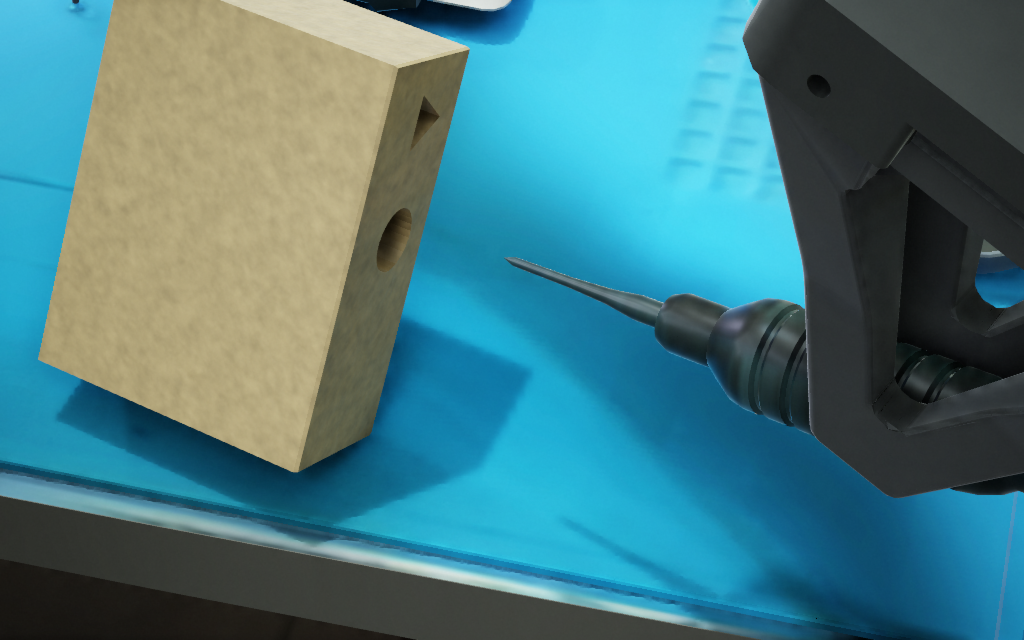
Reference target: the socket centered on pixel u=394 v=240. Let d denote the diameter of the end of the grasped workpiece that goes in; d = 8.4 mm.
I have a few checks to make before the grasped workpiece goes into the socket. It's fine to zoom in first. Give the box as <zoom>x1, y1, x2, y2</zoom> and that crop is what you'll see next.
<zoom>350, 50, 780, 480</zoom>
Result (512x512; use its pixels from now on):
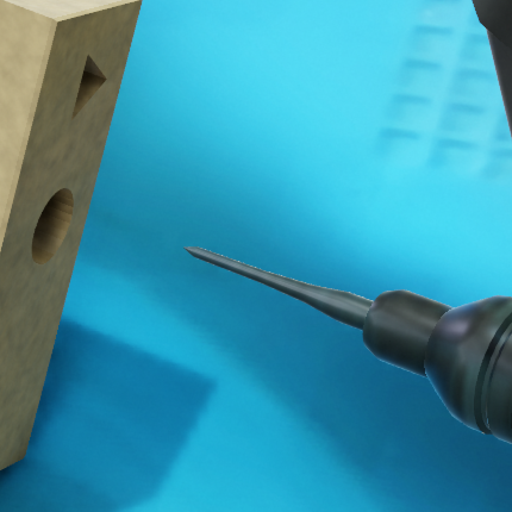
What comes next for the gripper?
Tilt the grasped workpiece's back end 10 deg further from the camera, pivoting on its leading end. Move the grasped workpiece 3 mm toward the bottom of the picture and 9 mm further from the camera. Then slide it straight in.
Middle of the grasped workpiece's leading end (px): [183, 247]
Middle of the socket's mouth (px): [52, 226]
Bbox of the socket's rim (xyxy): [31, 188, 73, 264]
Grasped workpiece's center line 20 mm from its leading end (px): [325, 300]
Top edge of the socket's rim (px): [67, 188]
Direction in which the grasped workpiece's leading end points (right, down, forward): [-0.81, -0.31, 0.49]
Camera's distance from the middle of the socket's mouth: 39.0 cm
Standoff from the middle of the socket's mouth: 20 mm
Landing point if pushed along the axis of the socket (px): [37, 189]
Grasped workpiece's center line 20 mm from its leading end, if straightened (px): [335, 307]
